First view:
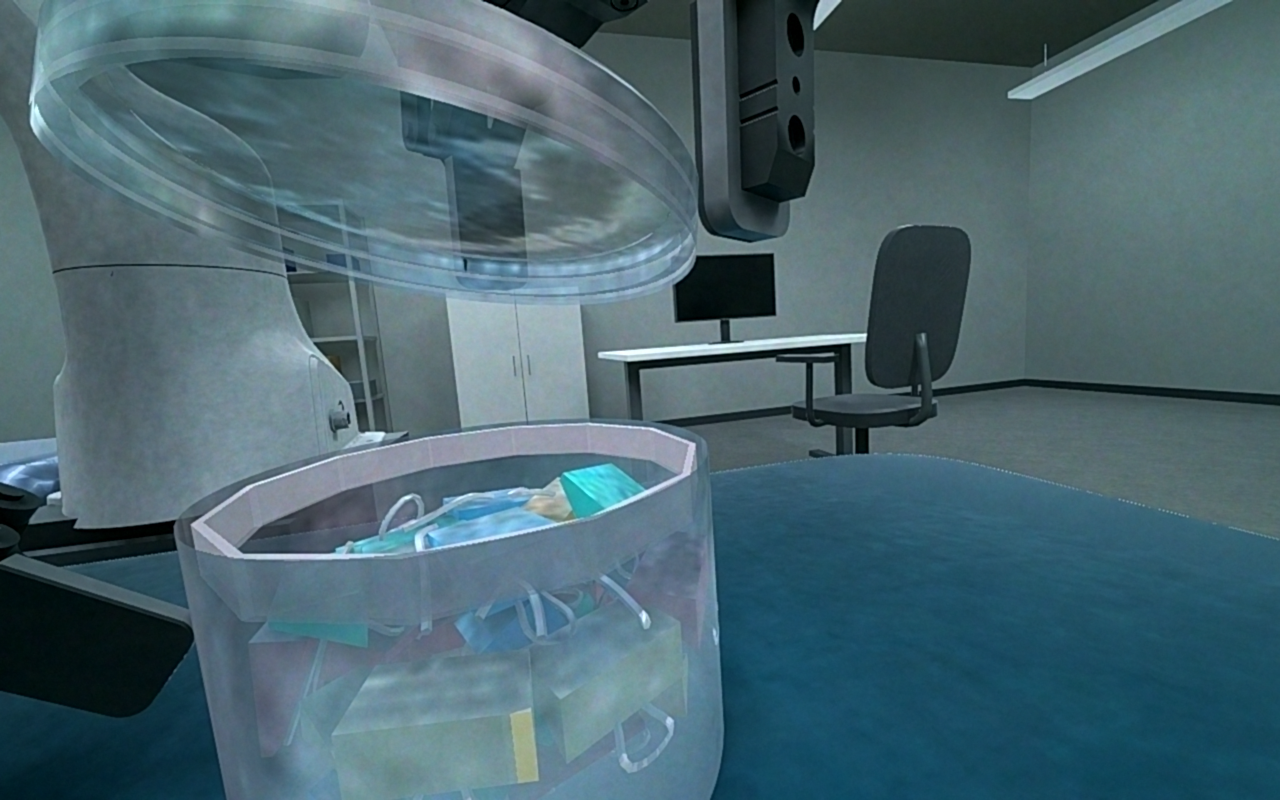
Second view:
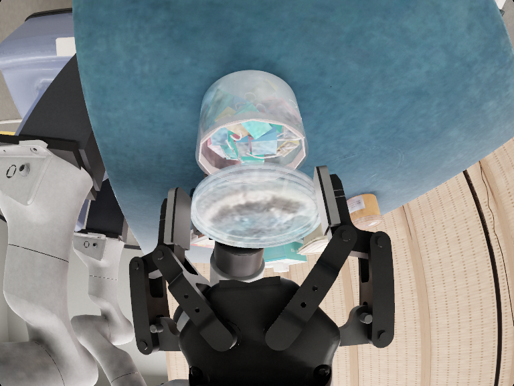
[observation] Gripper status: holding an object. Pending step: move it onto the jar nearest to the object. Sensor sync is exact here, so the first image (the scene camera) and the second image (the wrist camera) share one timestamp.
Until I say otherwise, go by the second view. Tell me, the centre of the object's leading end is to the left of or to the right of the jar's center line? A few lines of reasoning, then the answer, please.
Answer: Leading end at [257, 208], jar at [252, 157]
Gap along the axis ≈ 45.2 mm
Pushed straight on, it lands at [253, 160]
Its miss has a component of 1.4 px right
Scale that way ≈ 1.15 px/mm
Offset = 1.4 / 1.15 = 1.2 mm
So: Right
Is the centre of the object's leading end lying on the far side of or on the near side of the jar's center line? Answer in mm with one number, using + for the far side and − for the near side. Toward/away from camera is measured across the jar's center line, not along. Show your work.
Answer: The second view: leading end at [257, 208], jar at [252, 157]
The first view: leading end at [437, 245], jar at [481, 463]
Let g be the gap along the axis, d the offset away from the second view's camera, and s the offset to the right in the second view
s ≈ 1.2 mm
In the second view it looks 39.6 mm out along the axis: 0.82 g + 0.57 d = 39.6
In the first view it looks -3.6 mm across the axis (right is positive): -0.94 d + 0.33 s = -3.6
Solving: g = 45.3 mm, d = 4.3 mm
So: +4.3
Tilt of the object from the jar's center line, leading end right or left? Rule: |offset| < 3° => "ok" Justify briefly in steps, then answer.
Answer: Leading end at [257, 208]
10 mm back along its center line: [257, 219]
If it were straight, that would be at [258, 220]
The difference has a component of 0.5 px left
At about 1.31 px/mm, that's 0.5 / 1.31 = 0.4 mm
Its rear end leans asin(0.4 / 10) = 2° that way, so its leading end points right
So: ok
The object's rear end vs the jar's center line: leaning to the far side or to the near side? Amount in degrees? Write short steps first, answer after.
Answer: If it were straight, the object would be seen about 69° from end-on
It's seen about 57° from end-on
Its rear end leans 69 - 57 = 12° to the near side, so its leading end points to the far side
So: 12° to the near side
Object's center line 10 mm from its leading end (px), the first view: [441, 195]
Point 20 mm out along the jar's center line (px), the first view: [470, 371]
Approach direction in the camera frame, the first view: [0.07, 0.99, 0.13]
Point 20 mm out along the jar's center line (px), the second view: [253, 177]
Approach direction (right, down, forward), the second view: [-0.06, -0.90, 0.43]
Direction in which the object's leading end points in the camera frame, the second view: [-0.02, -0.80, 0.60]
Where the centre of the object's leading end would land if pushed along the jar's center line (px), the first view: [463, 469]
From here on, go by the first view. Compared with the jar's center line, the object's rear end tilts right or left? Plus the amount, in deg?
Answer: 10° right
